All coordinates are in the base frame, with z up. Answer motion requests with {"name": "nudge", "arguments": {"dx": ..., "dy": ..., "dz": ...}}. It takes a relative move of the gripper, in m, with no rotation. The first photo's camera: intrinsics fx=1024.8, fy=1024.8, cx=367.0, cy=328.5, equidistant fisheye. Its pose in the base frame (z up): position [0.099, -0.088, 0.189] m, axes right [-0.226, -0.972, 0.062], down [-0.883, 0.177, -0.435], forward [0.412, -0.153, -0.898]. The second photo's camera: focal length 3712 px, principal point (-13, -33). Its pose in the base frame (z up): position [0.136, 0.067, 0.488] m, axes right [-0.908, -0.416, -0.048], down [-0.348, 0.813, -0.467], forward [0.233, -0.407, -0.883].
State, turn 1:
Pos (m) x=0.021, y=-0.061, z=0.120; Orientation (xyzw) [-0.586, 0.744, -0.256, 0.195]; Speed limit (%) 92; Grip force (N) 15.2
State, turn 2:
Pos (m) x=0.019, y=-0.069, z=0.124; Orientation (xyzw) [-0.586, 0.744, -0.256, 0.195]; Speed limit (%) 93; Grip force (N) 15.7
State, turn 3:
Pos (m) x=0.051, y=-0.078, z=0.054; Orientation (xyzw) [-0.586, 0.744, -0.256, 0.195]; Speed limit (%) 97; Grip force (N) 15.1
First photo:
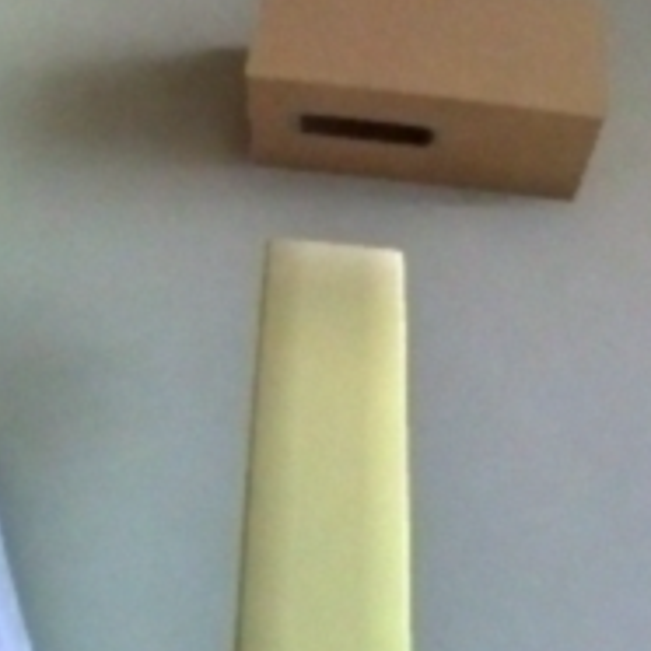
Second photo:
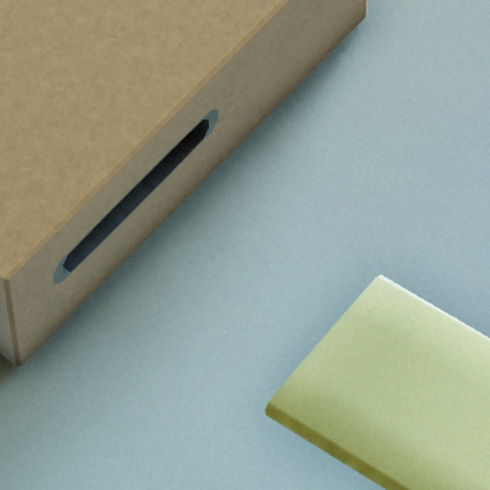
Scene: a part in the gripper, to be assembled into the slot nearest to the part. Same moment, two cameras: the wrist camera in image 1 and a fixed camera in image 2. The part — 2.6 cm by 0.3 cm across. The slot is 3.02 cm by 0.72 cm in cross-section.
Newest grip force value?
15.1 N
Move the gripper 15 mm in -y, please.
{"name": "nudge", "arguments": {"dx": 0.000, "dy": -0.015, "dz": 0.000}}
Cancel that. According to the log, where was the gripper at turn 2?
x=0.019, y=-0.069, z=0.124
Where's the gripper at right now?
x=0.051, y=-0.078, z=0.054
